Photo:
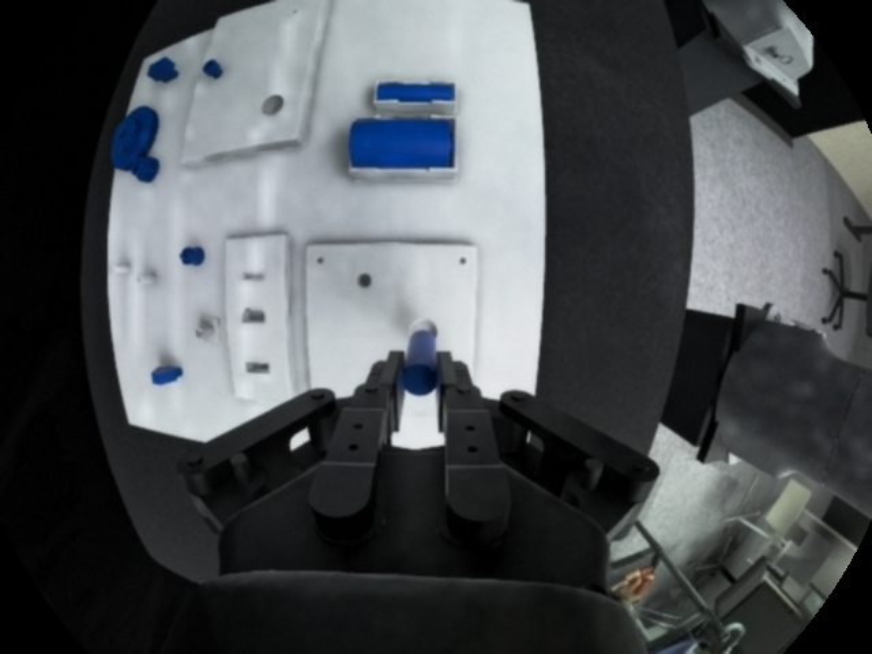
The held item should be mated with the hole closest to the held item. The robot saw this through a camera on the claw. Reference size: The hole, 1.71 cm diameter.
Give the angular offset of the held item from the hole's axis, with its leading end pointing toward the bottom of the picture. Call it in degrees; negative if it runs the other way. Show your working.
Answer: Leading end at [422, 342]
30 mm back along its center line: [420, 363]
If it were straight, that would be at [422, 355]
The difference has a component of 8.1 px toward the bottom of the picture
At about 1.95 px/mm, that's 8.1 / 1.95 = 4.2 mm
Its rear end leans asin(4.2 / 30) = 8° that way, so its leading end points toward the top of the picture
Final answer: -8
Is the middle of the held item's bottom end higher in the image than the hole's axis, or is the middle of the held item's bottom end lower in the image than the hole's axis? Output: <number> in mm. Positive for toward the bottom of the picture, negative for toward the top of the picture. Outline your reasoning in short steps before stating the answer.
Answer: Leading end at [422, 342], hole at [423, 332]
Gap along the axis ≈ 17.1 mm
Pushed straight in, it lands at [422, 337]
Its miss has a component of 5.1 px toward the bottom of the picture
Scale that way ≈ 1.55 px/mm
Offset = 5.1 / 1.55 = 3.3 mm
Final answer: 3.3
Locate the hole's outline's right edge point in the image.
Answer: [436, 331]
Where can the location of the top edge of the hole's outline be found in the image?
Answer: [423, 318]
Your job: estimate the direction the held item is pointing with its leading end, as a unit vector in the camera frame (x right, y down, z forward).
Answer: [-0.01, -0.30, 0.95]
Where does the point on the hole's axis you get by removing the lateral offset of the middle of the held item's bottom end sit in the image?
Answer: [423, 337]
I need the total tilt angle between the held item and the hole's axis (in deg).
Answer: 8
